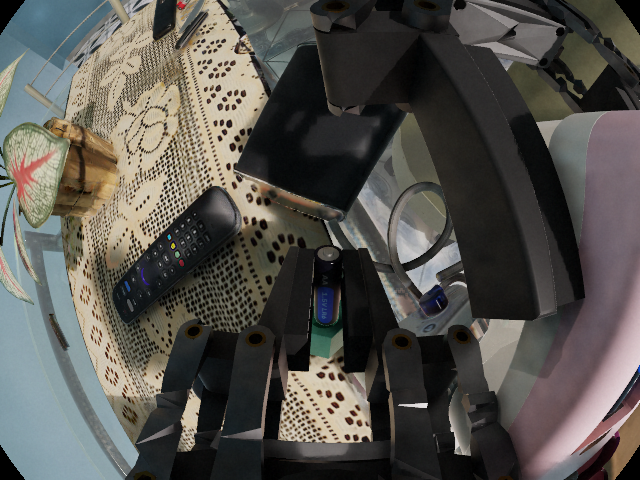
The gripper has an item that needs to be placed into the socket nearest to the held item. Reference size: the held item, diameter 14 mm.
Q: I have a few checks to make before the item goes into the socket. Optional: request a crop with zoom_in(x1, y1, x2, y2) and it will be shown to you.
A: zoom_in(280, 250, 400, 370)
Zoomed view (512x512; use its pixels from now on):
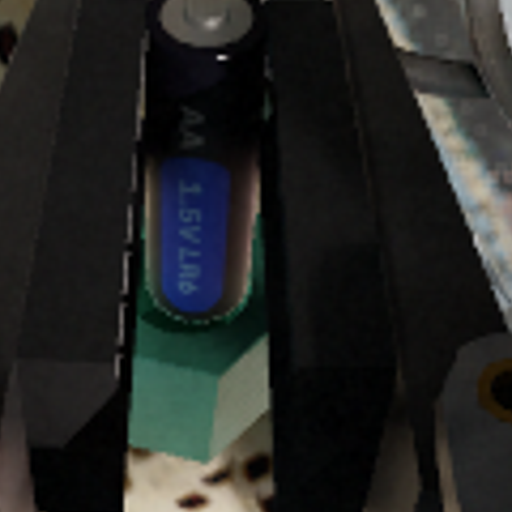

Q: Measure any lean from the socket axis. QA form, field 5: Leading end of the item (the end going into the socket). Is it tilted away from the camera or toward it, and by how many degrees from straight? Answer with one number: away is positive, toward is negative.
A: -3°

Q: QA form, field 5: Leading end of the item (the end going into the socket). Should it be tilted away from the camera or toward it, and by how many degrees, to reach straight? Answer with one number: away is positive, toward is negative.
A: 3°

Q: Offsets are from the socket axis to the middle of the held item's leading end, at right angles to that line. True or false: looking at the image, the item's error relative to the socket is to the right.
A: True

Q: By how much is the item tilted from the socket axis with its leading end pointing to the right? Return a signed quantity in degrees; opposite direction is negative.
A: 2

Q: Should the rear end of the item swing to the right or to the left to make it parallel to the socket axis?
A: right

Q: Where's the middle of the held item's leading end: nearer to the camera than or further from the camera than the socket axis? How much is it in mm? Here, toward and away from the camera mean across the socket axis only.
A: nearer, 2.2 mm

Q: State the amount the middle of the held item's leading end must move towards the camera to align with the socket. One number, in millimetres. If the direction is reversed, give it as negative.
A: -2.2

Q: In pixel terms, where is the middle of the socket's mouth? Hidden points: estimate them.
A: [186, 278]

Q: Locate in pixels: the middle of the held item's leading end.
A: [197, 283]

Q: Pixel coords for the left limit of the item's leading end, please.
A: [147, 280]

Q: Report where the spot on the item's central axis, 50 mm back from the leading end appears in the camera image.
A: [206, 6]

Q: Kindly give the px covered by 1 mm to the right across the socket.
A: 7.1

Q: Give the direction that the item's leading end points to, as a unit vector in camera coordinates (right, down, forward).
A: [0.00, 0.80, 0.61]

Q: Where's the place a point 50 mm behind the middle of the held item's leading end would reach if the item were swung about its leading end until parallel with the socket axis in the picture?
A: [218, 26]

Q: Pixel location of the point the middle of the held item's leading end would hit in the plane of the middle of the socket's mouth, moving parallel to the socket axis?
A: [196, 292]
